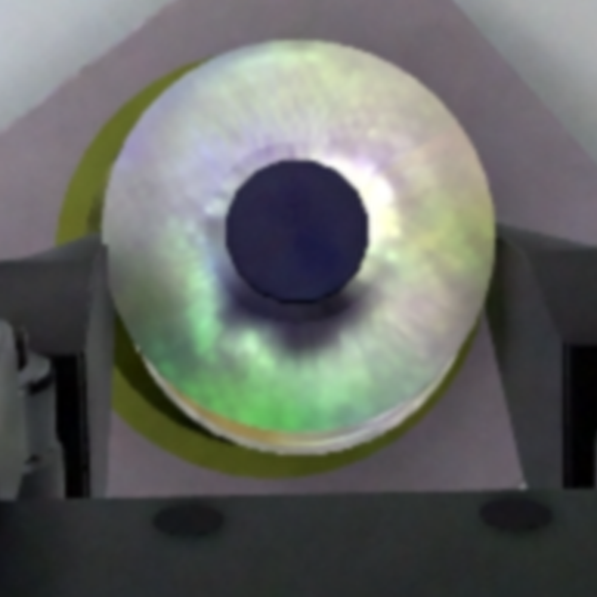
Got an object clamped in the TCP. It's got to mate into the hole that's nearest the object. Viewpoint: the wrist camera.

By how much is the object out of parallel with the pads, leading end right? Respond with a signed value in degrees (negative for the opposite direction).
1
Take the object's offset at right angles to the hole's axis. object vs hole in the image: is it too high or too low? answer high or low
low
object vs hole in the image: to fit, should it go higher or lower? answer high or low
high
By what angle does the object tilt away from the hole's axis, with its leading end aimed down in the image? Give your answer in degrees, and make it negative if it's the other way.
-1
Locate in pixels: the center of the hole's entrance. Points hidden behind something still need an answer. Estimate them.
(269, 256)
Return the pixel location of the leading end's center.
(296, 275)
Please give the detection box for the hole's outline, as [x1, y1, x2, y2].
[82, 75, 458, 448]
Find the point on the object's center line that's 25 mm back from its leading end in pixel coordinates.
(296, 236)
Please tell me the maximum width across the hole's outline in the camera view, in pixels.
376 px
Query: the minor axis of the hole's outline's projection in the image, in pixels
370 px
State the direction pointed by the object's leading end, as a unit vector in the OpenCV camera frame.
[0.07, 0.31, 0.95]
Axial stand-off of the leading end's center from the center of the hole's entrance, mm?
Hard to tell from nearly end-on: about 0 to 12 mm. A side view would help.
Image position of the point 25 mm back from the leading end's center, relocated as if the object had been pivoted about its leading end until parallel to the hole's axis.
(298, 230)
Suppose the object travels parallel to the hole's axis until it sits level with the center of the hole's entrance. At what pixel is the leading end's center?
(296, 289)
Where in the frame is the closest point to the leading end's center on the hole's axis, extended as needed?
(269, 242)
